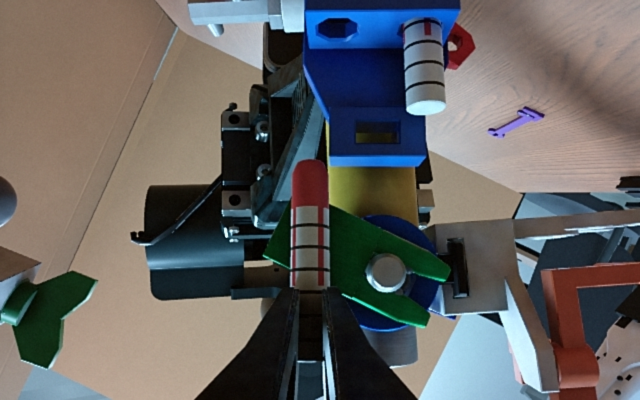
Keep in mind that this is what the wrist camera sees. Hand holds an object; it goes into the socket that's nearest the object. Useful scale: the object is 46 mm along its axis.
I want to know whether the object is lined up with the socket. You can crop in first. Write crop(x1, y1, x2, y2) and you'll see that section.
crop(140, 0, 510, 370)
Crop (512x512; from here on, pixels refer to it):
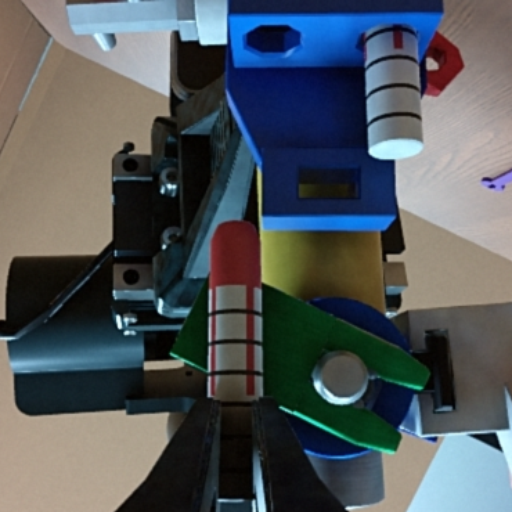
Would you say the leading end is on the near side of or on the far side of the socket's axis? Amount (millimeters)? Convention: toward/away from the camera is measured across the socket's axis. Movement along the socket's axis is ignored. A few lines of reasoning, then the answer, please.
Leading end at [235, 225], socket at [273, 41]
Gap along the axis ≈ 31.6 mm
Pushed straight in, it lands at [235, 59]
Its miss has a component of 18.0 px to the far side
Scale that way ≈ 2.84 px/mm
Offset = 18.0 / 2.84 = 6.3 mm
Answer: Far side, 6.3 mm
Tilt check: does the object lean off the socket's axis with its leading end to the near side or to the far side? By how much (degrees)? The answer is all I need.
Far side, 6°
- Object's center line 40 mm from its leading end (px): [235, 459]
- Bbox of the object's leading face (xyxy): [213, 218, 257, 232]
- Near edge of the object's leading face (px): [234, 218]
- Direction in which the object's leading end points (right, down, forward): [0.00, -0.97, 0.25]
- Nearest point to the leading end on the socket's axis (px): [275, 216]
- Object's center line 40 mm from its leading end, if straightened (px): [235, 457]
